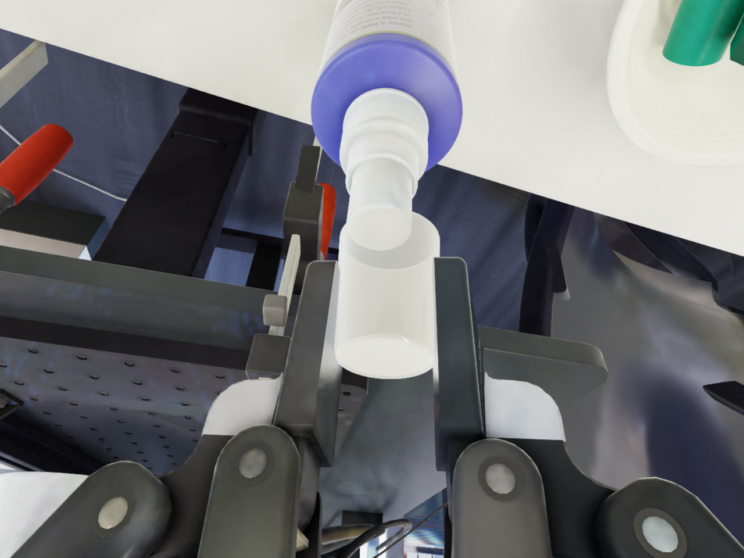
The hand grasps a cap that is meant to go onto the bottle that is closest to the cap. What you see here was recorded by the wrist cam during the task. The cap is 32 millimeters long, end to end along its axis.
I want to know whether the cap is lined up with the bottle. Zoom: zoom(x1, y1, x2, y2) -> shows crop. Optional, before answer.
zoom(240, 150, 550, 460)
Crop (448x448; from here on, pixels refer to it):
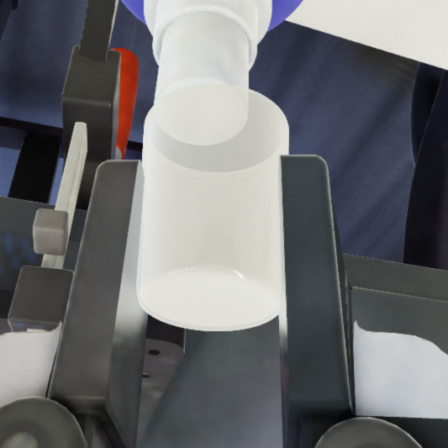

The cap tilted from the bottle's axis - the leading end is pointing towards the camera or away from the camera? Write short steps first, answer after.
If it were straight, the cap would be seen about 46° from end-on
It's seen about 51° from end-on
Its tail end leans 51 - 46 = 5° away from the camera, so its leading end points towards the camera
=> Towards

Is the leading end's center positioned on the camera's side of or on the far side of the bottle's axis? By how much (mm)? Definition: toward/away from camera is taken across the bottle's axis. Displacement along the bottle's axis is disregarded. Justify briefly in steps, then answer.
Leading end at [216, 132], bottle at [200, 115]
Gap along the axis ≈ 7.1 mm
Pushed straight on, it lands at [217, 103]
Its miss has a component of 11.8 px towards the camera
Scale that way ≈ 4.05 px/mm
Offset = 11.8 / 4.05 = 2.9 mm
=> Camera's side, 2.9 mm

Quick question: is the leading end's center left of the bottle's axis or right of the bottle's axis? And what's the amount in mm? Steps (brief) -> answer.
Leading end at [216, 132], bottle at [200, 115]
Gap along the axis ≈ 7.1 mm
Pushed straight on, it lands at [217, 103]
Its miss has a component of 15.9 px right
Scale that way ≈ 5.58 px/mm
Offset = 15.9 / 5.58 = 2.8 mm
=> Right, 2.8 mm
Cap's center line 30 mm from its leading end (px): [210, 295]
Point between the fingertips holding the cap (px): [213, 202]
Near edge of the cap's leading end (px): [219, 82]
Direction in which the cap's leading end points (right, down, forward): [0.05, -0.83, 0.56]
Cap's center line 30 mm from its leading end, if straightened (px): [210, 287]
